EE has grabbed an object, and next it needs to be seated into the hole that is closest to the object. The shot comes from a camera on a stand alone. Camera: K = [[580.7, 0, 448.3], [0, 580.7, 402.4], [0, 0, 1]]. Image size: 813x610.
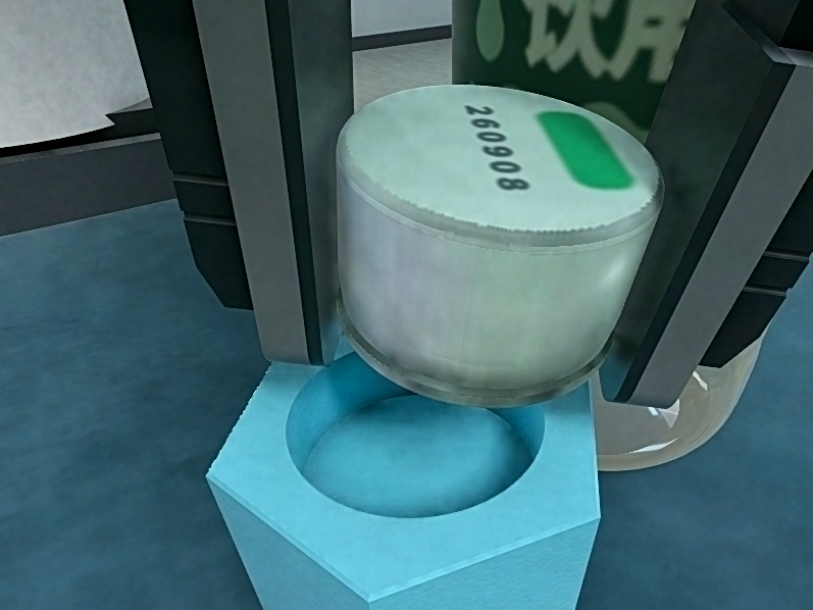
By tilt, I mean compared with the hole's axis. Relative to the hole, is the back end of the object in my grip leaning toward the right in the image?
Yes
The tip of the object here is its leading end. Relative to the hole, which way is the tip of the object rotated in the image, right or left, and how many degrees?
Left, 6 degrees
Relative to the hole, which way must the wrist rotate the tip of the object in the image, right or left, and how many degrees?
Right, 6 degrees
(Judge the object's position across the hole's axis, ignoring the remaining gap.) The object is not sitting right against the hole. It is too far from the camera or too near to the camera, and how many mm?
Too far from the camera, by 2.0 mm.
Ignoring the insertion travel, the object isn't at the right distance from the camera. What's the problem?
It's too far from the camera.
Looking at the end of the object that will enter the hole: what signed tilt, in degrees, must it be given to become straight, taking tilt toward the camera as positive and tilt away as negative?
6°
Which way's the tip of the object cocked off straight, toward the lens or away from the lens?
Away
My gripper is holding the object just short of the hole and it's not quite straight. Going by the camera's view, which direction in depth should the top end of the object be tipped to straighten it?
Away from the camera
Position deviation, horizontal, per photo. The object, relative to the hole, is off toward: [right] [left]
Right
